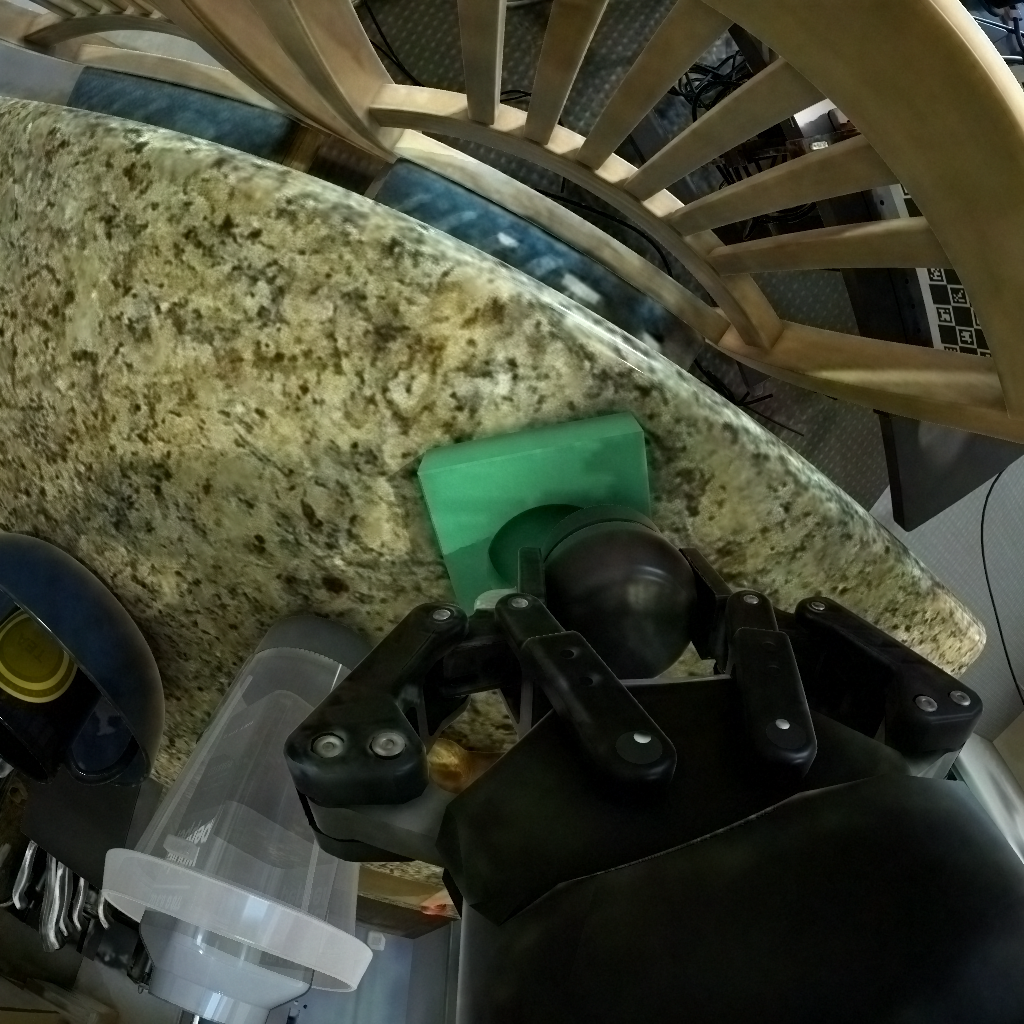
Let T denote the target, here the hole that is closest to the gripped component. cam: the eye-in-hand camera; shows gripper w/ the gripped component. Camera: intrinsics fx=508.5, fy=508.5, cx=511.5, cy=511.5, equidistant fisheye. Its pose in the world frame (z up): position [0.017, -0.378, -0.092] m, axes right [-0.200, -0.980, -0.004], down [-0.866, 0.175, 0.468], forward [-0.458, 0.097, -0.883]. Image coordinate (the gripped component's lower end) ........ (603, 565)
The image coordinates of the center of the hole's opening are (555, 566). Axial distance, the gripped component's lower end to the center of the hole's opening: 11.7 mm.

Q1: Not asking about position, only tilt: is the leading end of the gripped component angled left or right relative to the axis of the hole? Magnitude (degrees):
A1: Left, 1°
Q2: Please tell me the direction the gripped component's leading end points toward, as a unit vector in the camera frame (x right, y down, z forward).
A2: [0.01, -0.39, 0.92]
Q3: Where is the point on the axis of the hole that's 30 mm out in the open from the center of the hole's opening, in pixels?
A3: (561, 616)
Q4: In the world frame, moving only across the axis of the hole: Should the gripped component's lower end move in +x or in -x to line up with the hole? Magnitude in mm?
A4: -x, 5.0 mm
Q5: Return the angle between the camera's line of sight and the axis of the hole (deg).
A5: 34°
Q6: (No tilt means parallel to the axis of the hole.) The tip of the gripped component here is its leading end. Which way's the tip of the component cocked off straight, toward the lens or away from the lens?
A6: Away
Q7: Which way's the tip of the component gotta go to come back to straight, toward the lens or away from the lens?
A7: Toward
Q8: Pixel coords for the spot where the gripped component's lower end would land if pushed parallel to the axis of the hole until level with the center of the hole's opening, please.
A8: (598, 547)
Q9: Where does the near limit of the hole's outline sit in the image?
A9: (541, 505)
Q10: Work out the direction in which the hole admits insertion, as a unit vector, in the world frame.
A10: [0.00, 0.00, -1.00]
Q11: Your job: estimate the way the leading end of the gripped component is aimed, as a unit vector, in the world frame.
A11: [-0.09, 0.01, -1.00]
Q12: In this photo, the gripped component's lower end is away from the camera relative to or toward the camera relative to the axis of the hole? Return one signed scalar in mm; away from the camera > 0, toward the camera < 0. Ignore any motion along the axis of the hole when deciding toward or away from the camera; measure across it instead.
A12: -4.6
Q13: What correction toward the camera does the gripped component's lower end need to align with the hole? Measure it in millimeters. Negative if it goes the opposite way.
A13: -4.6
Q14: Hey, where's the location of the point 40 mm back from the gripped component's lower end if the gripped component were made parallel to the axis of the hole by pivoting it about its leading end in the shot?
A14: (622, 640)
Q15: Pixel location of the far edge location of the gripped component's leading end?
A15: (611, 618)
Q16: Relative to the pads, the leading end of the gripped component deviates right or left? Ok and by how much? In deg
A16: 0°
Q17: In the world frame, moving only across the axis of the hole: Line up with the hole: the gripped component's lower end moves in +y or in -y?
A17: +y
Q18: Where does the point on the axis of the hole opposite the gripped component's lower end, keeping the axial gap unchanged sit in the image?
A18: (557, 584)
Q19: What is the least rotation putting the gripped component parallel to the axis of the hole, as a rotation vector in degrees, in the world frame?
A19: [-1, -5, 0]
